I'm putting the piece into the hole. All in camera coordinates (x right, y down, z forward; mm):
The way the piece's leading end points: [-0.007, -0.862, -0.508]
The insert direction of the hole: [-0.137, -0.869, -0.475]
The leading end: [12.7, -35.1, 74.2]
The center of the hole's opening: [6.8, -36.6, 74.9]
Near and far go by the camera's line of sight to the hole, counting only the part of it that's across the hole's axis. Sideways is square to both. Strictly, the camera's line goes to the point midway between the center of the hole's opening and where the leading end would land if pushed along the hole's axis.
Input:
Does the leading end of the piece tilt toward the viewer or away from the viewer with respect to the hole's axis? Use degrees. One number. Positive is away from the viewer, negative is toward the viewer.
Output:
-1
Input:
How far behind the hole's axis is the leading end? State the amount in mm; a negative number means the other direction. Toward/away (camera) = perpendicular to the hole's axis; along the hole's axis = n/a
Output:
-0.8
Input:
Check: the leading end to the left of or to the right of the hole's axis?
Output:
right
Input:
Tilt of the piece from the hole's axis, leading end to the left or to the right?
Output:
right
